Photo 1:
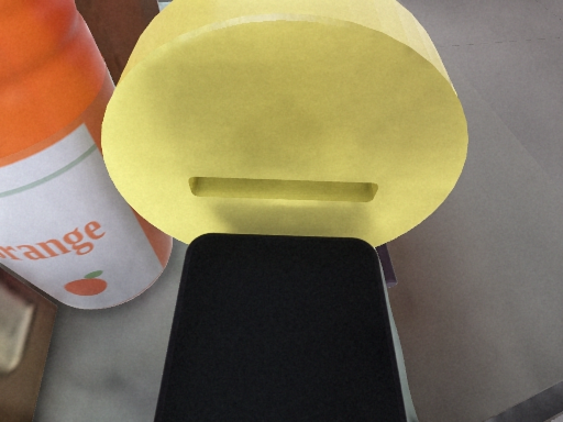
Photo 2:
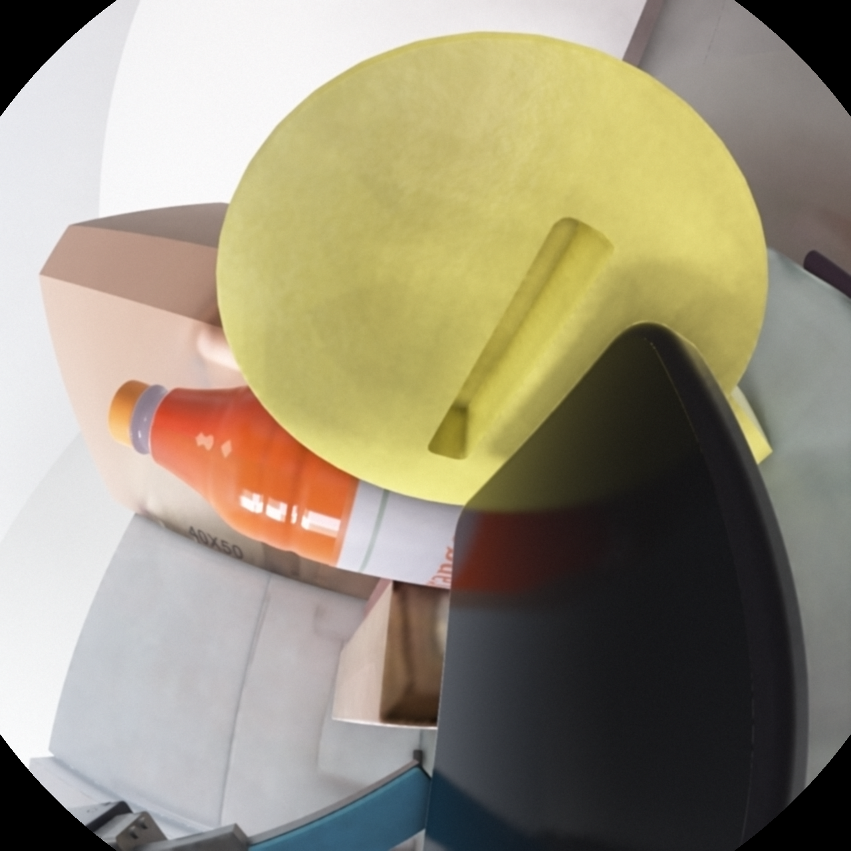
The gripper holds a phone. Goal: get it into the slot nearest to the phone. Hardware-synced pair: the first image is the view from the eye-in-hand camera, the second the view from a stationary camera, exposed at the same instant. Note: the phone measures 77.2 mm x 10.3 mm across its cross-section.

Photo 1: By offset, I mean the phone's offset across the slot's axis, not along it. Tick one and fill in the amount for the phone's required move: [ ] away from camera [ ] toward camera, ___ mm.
Toward camera, 8.7 mm
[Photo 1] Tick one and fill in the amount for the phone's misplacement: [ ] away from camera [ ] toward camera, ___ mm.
Away from camera, 8.7 mm
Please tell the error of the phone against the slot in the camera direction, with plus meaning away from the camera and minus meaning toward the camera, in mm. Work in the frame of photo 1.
+8.7 mm
